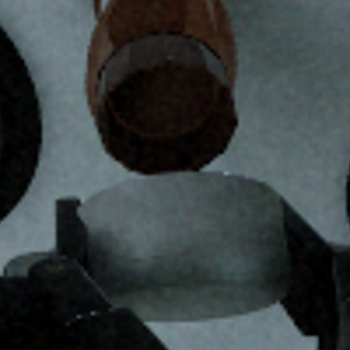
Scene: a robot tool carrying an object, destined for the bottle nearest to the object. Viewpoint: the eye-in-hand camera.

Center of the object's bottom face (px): (175, 212)
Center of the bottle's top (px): (166, 123)
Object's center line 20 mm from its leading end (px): (184, 288)
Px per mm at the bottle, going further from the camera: 2.5
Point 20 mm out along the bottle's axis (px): (171, 159)
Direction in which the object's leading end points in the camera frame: [-0.02, -0.84, 0.53]
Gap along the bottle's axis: 44.0 mm
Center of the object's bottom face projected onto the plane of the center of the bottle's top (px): (164, 122)
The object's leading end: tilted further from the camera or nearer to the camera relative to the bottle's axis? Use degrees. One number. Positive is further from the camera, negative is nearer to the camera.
-26.9
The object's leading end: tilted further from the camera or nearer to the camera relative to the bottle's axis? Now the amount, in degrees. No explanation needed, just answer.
Nearer, 26.9 degrees
